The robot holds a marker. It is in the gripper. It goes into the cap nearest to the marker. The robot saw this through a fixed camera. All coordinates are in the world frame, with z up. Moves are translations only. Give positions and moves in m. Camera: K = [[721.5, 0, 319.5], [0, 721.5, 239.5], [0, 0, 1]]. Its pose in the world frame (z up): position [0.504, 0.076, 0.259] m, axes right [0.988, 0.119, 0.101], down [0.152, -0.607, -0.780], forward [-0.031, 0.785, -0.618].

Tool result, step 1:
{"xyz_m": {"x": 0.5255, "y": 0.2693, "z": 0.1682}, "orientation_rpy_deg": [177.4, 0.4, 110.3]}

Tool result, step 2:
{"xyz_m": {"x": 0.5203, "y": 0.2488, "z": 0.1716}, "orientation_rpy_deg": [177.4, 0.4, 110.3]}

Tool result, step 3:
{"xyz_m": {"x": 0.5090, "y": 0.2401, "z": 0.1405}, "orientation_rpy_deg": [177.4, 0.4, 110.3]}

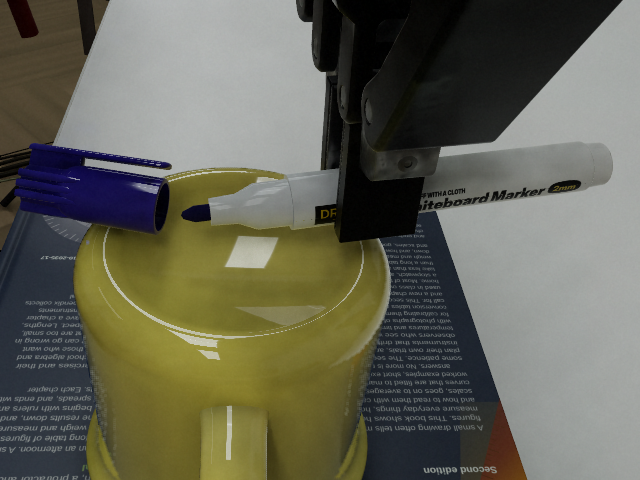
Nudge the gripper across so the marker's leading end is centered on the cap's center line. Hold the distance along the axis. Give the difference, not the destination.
{"x": -0.0001, "y": 0.0074, "z": -0.0041}
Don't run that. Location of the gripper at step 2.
{"x": 0.5203, "y": 0.2488, "z": 0.1716}
